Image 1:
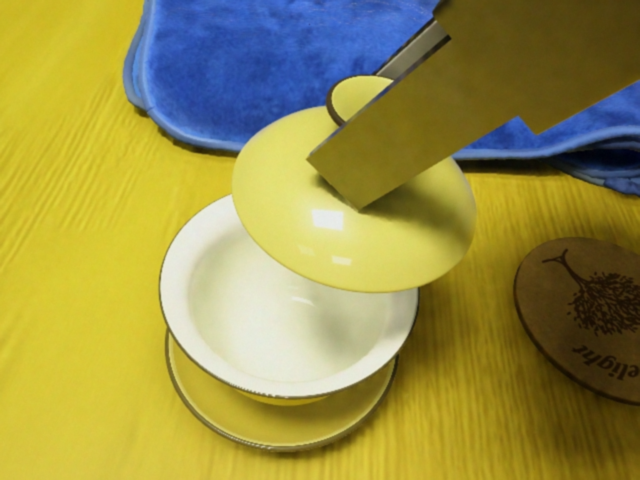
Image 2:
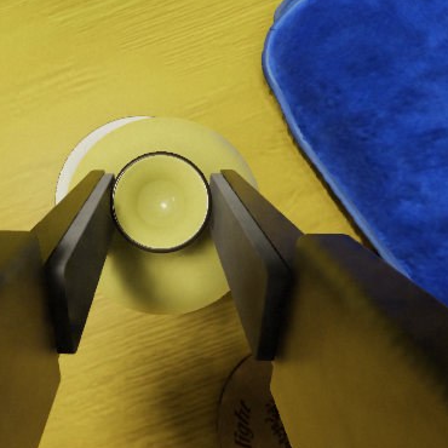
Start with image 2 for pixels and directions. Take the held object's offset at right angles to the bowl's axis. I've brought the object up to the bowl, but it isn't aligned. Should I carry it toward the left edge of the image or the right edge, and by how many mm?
The left edge, 12 mm
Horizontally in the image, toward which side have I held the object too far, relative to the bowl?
The right.
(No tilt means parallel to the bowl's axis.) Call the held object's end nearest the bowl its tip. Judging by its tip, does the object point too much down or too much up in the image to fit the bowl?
up
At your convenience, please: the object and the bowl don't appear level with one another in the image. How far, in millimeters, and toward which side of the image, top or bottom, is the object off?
Toward the bottom, 13 mm
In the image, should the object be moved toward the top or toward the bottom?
Top
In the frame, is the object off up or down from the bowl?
down
